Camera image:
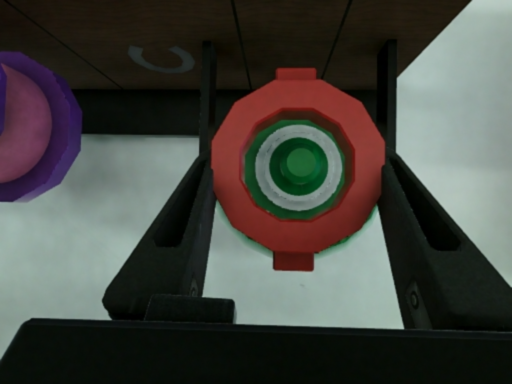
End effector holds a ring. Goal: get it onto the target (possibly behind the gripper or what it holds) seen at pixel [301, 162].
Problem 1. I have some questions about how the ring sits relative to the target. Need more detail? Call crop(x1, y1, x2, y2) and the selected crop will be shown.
crop(130, 30, 400, 300)
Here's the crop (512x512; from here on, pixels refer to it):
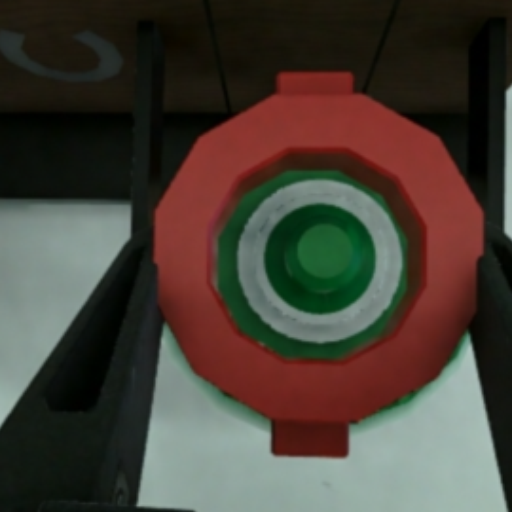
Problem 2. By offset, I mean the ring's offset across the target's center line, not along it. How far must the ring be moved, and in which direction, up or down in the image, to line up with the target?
6.4 mm up
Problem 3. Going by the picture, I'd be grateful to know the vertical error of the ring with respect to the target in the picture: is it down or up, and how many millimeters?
Down, 6.4 mm
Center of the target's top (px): (325, 250)
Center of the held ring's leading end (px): (311, 263)
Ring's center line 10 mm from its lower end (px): (314, 257)
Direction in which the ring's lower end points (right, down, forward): [0.06, 0.05, 1.00]
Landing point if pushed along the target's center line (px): (304, 275)
